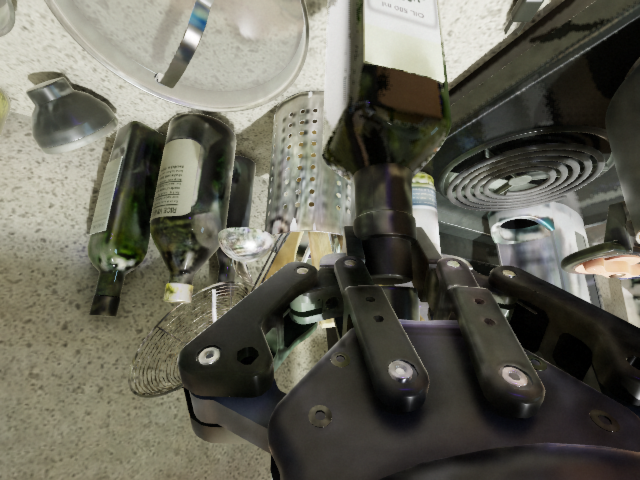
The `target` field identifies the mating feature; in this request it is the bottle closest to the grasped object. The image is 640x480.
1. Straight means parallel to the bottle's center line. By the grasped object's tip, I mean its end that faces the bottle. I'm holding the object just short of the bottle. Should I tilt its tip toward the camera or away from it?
Away from the camera.
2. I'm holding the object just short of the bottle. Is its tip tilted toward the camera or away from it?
Toward the camera.
